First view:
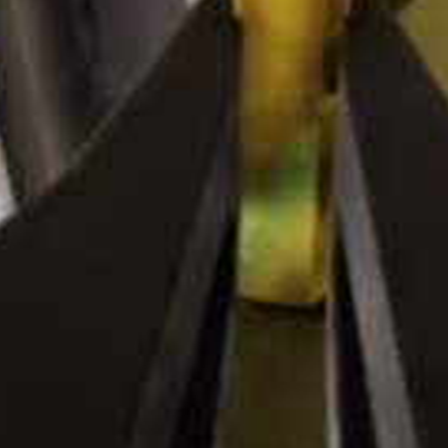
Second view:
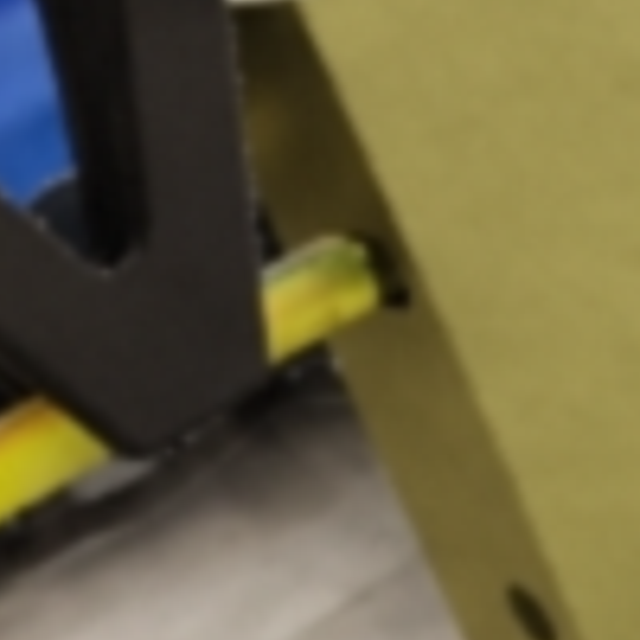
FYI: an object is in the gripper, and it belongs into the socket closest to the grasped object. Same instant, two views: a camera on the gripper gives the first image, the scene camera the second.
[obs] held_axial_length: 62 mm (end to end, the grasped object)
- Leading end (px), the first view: (281, 279)
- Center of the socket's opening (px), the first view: (301, 279)
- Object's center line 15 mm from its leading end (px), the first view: (286, 154)
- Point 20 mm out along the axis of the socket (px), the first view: (307, 108)
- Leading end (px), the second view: (359, 264)
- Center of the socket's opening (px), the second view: (379, 271)
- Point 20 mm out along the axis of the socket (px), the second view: (192, 383)
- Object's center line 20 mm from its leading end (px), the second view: (166, 373)
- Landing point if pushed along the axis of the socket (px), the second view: (377, 253)
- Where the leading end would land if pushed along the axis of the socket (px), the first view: (281, 294)
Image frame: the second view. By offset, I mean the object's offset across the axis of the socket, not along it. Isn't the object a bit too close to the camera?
Yes
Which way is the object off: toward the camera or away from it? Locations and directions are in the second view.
Toward the camera, 1.8 mm.
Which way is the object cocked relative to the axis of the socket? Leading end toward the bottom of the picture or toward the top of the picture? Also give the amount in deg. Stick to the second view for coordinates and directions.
1.2 deg down
